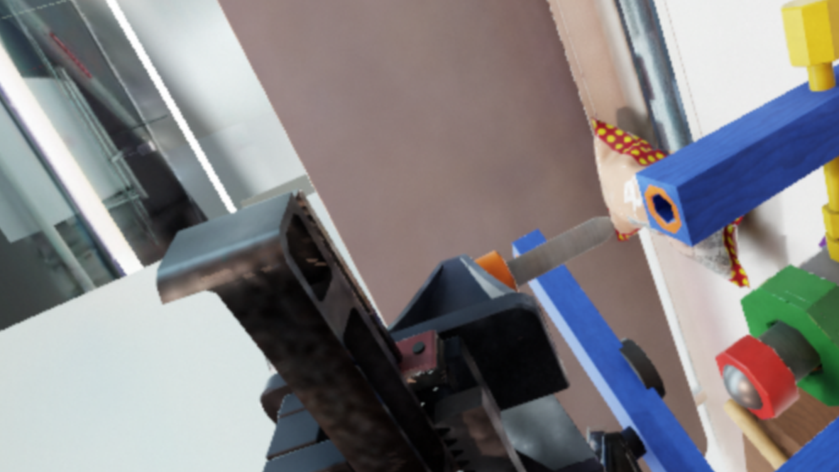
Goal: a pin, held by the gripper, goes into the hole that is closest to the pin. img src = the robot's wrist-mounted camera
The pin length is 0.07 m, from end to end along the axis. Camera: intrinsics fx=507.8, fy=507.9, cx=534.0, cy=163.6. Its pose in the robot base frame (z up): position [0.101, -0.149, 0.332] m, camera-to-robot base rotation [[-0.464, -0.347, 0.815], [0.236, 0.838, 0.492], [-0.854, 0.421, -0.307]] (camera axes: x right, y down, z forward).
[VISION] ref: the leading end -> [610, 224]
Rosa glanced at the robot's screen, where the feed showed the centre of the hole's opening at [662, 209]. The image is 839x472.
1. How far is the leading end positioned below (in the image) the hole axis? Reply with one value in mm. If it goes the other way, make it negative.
-4.8

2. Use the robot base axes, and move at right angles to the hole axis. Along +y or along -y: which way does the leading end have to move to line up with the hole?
+y

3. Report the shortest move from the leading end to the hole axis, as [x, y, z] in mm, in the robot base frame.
[-4.8, 2.1, 0.0]

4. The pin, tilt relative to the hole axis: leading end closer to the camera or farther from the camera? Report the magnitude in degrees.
closer, 2°

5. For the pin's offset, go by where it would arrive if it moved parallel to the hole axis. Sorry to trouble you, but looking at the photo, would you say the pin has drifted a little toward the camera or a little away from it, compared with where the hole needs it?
away

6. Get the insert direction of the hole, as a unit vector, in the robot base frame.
[0.00, 0.00, -1.00]

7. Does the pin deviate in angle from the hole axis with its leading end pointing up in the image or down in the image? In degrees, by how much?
down, 2°

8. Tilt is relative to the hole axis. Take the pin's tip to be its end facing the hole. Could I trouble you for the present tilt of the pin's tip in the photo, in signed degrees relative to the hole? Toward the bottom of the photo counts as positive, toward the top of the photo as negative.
+2°

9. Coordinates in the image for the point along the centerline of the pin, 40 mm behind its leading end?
[518, 271]

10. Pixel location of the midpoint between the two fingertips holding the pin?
[469, 280]

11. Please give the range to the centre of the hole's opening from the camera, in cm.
20.6 cm

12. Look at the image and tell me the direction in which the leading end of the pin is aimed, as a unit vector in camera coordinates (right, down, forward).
[0.88, -0.40, 0.27]

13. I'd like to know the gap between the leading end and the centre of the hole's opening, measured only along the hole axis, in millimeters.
21.1 mm

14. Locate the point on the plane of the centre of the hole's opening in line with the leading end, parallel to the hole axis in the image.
[653, 199]
